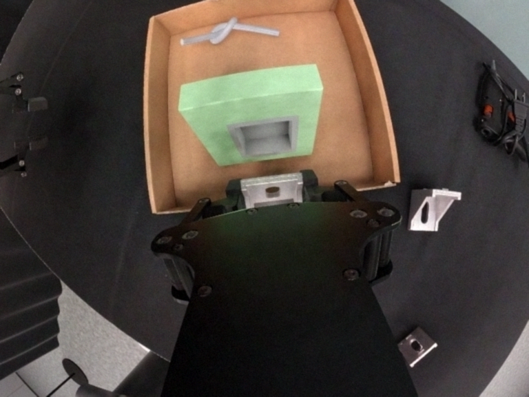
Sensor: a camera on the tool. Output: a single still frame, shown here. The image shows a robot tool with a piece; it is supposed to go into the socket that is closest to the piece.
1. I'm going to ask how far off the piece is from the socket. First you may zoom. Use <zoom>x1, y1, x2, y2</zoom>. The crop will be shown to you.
<zoom>180, 80, 310, 210</zoom>
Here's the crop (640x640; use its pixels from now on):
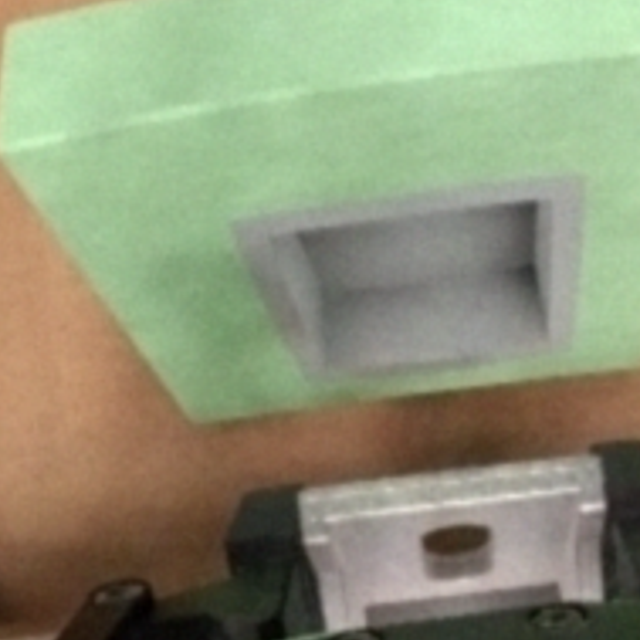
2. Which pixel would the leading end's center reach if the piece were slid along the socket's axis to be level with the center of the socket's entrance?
[428, 296]
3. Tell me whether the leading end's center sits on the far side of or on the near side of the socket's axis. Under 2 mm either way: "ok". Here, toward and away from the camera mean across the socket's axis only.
ok
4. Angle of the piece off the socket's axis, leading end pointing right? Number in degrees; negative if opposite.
-1
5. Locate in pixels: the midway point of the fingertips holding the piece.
[456, 539]
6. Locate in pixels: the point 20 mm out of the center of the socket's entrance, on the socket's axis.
[439, 425]
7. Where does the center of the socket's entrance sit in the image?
[424, 295]
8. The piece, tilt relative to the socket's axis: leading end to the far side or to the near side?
far side
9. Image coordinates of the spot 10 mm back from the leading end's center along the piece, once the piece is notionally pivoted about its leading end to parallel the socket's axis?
[460, 591]
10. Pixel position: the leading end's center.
[453, 517]
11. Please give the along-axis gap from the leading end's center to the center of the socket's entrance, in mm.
32.9
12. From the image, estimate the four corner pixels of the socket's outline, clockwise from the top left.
[266, 235], [552, 197], [552, 346], [325, 374]
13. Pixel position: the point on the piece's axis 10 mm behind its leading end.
[462, 590]
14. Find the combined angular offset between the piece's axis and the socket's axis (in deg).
2
